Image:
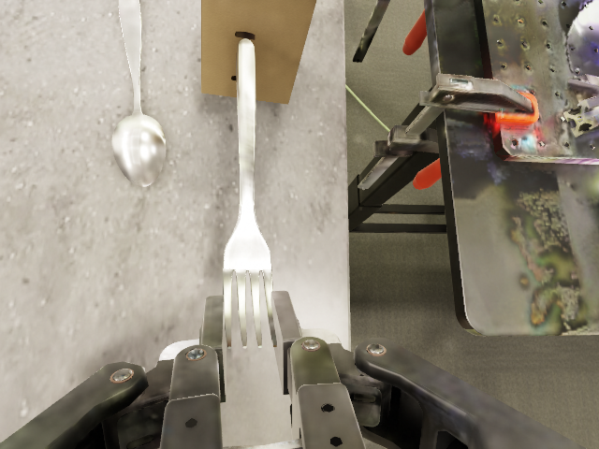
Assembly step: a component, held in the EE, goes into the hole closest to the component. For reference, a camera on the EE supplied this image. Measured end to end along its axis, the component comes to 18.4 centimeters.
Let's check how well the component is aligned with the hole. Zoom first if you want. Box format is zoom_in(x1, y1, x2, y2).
zoom_in(200, 0, 300, 100)
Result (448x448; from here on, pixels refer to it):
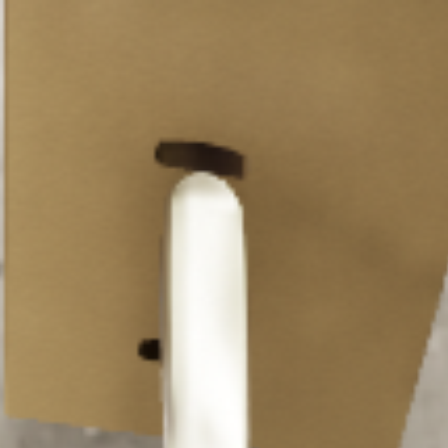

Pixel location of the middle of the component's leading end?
(204, 179)

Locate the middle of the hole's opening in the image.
(203, 157)

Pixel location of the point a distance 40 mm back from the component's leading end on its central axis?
(206, 391)

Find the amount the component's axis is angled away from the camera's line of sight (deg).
37°

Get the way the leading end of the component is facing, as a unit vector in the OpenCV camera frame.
[-0.07, -0.89, 0.46]

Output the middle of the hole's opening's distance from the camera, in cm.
26.6 cm

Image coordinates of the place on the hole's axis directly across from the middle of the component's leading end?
(202, 189)

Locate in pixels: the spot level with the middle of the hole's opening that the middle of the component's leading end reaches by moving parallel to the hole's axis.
(204, 148)

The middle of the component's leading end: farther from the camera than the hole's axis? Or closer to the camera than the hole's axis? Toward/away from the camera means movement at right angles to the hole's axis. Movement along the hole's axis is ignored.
Closer

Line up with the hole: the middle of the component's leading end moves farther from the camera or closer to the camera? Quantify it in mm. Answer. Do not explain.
Farther, 1.5 mm
